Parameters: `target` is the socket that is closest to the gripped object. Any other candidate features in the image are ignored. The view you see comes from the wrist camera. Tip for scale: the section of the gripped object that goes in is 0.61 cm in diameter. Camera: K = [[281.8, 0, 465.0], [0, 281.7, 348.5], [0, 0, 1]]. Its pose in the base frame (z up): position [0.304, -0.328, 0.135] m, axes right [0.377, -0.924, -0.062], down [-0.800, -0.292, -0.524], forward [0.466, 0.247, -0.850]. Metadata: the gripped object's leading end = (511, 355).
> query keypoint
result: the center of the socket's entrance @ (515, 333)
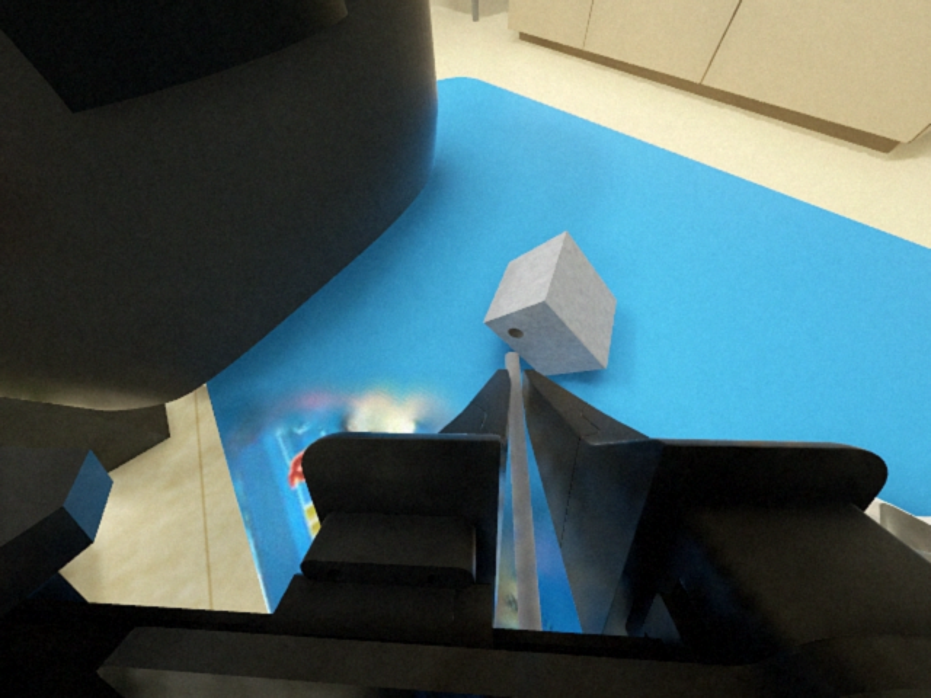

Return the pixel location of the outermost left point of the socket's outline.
(507, 330)
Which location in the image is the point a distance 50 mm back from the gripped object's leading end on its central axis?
(520, 478)
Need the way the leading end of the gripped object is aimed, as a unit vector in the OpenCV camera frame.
[0.03, -0.82, 0.57]
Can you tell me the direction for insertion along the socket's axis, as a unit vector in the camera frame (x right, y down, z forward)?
[0.36, -0.81, 0.47]
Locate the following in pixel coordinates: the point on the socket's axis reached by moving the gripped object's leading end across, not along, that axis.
(509, 349)
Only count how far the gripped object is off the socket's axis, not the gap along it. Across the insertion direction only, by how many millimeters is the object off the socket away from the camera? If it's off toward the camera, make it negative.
+3.9 mm
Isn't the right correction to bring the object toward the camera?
Yes
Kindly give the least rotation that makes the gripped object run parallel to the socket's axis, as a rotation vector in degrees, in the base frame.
[0, -3, -19]
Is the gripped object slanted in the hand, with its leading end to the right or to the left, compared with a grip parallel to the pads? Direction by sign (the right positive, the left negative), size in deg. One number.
0
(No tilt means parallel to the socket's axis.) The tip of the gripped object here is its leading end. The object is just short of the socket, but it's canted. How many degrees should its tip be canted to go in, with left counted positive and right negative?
-19°
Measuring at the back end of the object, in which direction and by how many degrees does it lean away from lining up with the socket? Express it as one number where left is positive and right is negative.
-19°
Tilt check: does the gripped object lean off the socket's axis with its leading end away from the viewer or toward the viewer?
away
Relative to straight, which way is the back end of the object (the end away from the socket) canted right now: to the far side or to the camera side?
Camera side
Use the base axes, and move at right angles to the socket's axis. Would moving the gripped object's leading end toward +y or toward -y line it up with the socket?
+y
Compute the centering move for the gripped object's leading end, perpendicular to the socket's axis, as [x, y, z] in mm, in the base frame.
[0.0, 1.2, 4.0]
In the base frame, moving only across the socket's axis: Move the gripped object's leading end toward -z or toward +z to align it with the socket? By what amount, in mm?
+z, 4.0 mm
